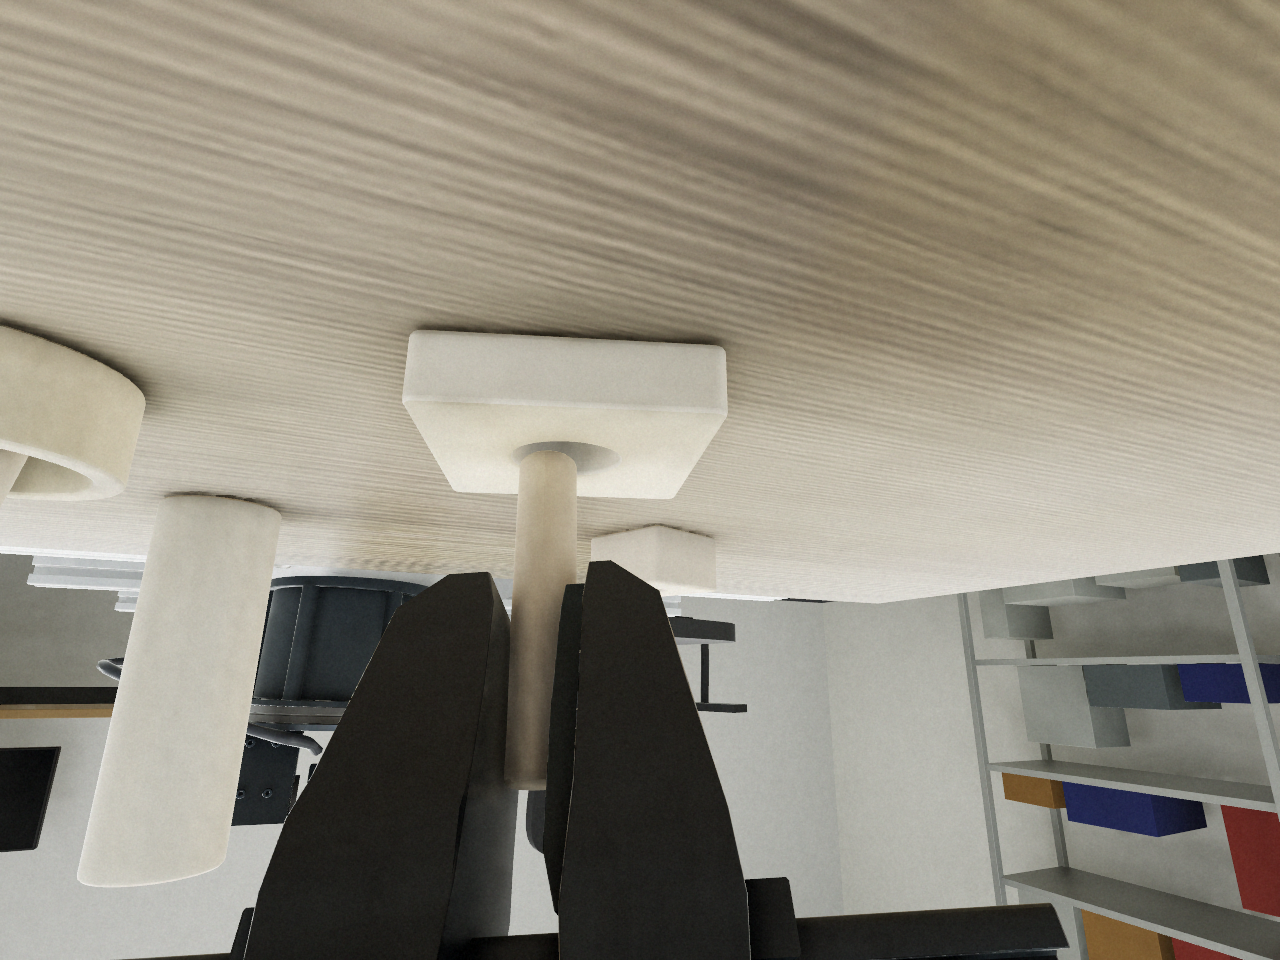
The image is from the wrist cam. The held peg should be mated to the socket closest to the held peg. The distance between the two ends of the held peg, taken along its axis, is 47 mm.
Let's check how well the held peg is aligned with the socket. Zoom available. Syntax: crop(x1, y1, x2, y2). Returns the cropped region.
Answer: crop(330, 330, 680, 680)
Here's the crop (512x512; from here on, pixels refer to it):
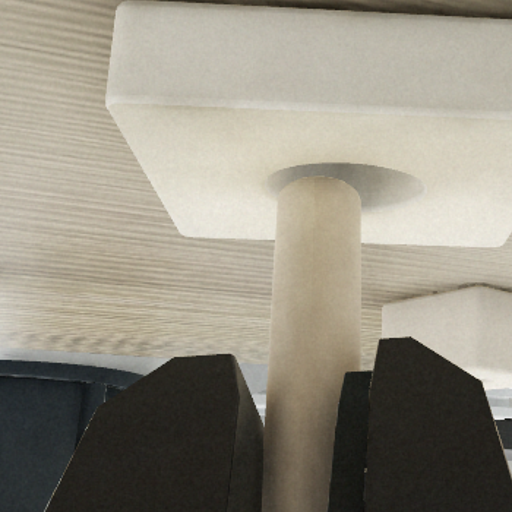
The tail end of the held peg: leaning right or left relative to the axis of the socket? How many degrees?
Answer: Right, 1°
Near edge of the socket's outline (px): (348, 165)
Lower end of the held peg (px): (319, 196)
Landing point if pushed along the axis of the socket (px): (320, 182)
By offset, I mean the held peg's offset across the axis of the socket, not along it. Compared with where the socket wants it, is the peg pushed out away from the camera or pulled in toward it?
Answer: Pulled in
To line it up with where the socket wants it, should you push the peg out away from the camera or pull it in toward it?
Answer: Push out
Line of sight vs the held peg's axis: 56°
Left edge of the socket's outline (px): (266, 187)
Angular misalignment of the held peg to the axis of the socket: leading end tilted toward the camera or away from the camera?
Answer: Away
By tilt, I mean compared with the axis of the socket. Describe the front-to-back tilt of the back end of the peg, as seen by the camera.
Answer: Leaning toward the camera
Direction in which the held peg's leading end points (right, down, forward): [-0.05, -0.84, 0.54]
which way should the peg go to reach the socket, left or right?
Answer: right
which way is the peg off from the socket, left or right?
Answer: left
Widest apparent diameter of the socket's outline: 159 px
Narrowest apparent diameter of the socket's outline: 49 px
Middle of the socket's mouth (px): (346, 191)
